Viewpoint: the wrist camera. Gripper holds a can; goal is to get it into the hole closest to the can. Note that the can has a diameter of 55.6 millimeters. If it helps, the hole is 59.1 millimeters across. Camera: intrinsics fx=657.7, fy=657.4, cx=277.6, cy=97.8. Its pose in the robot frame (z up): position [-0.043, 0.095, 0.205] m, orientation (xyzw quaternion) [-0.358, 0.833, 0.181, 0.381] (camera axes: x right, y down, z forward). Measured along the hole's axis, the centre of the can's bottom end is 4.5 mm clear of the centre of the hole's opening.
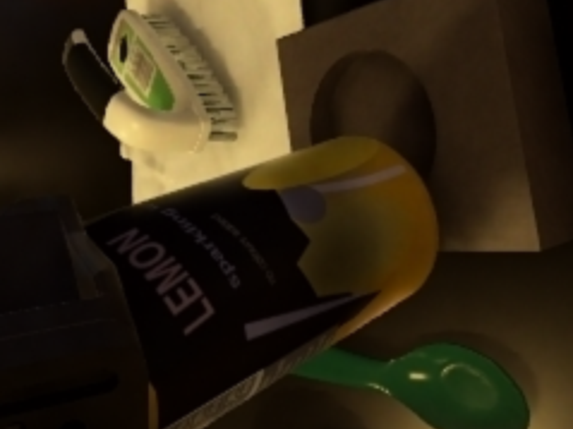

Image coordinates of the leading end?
(380,210)
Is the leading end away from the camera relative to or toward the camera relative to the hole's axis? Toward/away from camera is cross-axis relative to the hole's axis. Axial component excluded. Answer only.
Toward
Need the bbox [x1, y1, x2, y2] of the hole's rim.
[310, 48, 436, 216]
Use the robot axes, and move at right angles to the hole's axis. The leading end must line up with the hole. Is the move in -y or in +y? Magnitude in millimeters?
10.3 mm -y
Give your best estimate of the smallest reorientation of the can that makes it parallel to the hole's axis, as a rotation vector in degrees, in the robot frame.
[4, 8, 0]
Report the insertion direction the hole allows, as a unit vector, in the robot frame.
[0.00, 0.00, -1.00]
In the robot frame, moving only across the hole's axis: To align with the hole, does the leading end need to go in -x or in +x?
+x
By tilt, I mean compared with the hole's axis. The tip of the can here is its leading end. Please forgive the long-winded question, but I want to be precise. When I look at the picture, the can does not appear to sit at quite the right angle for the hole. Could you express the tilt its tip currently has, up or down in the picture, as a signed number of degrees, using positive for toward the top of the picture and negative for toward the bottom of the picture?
+9°
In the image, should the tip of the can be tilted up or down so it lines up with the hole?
down
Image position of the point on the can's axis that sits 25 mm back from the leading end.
(331,233)
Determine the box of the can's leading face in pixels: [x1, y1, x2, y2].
[329, 143, 440, 276]
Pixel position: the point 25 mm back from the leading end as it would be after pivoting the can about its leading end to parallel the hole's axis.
(328,221)
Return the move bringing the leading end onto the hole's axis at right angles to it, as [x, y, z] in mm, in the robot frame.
[25.4, -10.3, 0.0]
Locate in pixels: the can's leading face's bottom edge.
(399,276)
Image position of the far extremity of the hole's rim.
(311,144)
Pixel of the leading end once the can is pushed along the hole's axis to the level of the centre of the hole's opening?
(389,208)
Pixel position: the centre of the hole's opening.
(367,132)
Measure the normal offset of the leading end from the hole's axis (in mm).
27.4
